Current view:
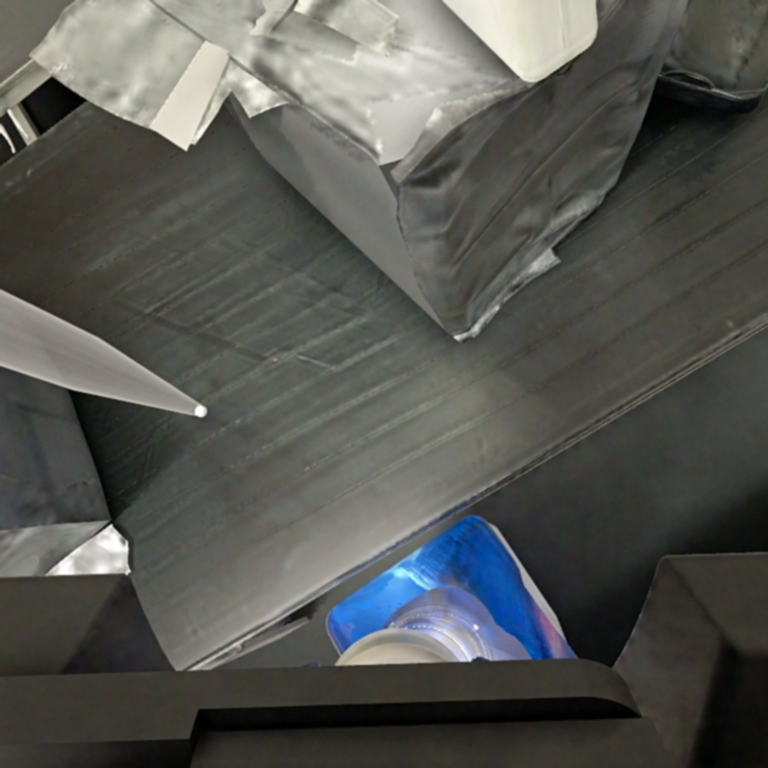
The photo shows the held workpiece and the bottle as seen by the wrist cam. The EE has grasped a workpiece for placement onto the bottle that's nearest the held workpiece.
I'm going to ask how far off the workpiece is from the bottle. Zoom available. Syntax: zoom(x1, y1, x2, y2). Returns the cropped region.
zoom(210, 478, 500, 768)
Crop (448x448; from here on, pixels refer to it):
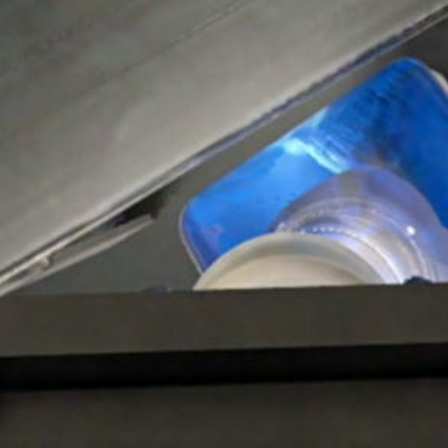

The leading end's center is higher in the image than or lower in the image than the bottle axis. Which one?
lower

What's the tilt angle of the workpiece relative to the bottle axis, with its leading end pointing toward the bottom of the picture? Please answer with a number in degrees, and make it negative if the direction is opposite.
1.8

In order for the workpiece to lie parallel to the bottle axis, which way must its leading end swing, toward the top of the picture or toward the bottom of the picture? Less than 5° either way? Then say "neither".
neither

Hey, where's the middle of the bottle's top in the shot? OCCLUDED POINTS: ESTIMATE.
x=323, y=318

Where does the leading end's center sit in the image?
x=291, y=359

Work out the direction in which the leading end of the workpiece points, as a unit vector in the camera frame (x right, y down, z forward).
[0.01, 0.27, 0.96]

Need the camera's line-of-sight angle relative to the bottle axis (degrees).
15.7°

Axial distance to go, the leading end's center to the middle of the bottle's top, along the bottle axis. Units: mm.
16.0 mm

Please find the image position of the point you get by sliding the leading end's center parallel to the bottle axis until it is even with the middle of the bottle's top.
x=308, y=334
